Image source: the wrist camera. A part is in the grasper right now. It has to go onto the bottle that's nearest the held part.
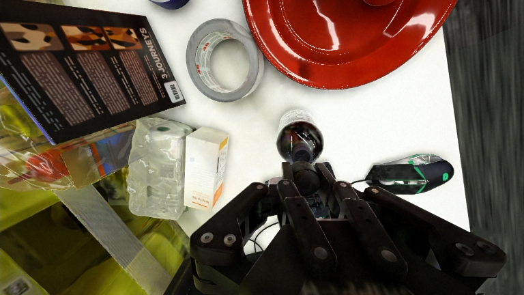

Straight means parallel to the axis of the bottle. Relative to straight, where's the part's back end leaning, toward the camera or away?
It's leaning toward the camera.
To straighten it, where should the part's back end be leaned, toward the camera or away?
It should be leaned away from the camera.
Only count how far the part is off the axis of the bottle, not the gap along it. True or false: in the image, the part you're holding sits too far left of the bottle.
True
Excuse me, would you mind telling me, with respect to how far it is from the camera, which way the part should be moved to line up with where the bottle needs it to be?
Nearer the camera
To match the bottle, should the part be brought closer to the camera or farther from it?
Closer
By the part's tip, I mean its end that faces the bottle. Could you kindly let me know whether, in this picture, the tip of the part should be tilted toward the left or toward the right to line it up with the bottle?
The tip should be tilted toward the right.
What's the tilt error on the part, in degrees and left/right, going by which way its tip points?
7° left
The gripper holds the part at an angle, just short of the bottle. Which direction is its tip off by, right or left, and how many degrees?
Left, 7 degrees
